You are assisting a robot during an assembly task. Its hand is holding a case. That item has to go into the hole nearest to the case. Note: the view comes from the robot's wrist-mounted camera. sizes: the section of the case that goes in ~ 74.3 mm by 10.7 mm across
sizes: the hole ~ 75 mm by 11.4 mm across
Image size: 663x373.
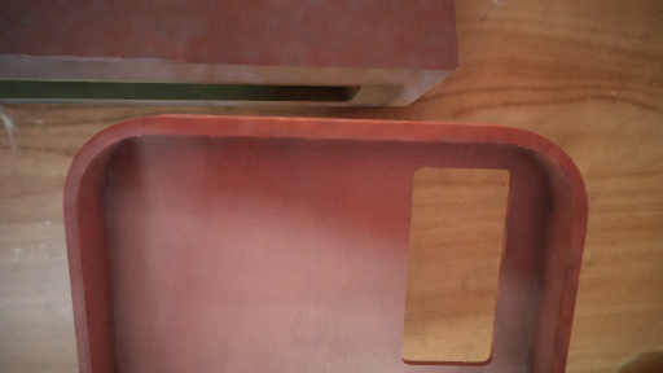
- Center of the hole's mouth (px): [180, 92]
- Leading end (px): [330, 119]
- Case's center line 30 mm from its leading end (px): [325, 309]
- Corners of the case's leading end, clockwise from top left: [103, 115], [137, 112], [520, 122], [554, 128]
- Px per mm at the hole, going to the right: 5.1
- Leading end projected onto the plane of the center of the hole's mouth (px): [326, 30]
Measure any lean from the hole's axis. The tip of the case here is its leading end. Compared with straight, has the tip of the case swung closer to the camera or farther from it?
closer
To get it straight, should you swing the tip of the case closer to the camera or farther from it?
farther
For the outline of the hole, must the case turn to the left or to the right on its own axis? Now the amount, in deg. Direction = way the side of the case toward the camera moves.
Right, 10.9 degrees
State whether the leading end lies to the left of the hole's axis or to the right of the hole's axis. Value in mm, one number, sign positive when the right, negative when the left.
+25.0
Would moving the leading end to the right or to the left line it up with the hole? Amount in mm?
Left, 25.0 mm
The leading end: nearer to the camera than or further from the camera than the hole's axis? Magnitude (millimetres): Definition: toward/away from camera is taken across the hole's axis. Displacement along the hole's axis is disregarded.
Nearer, 31.0 mm
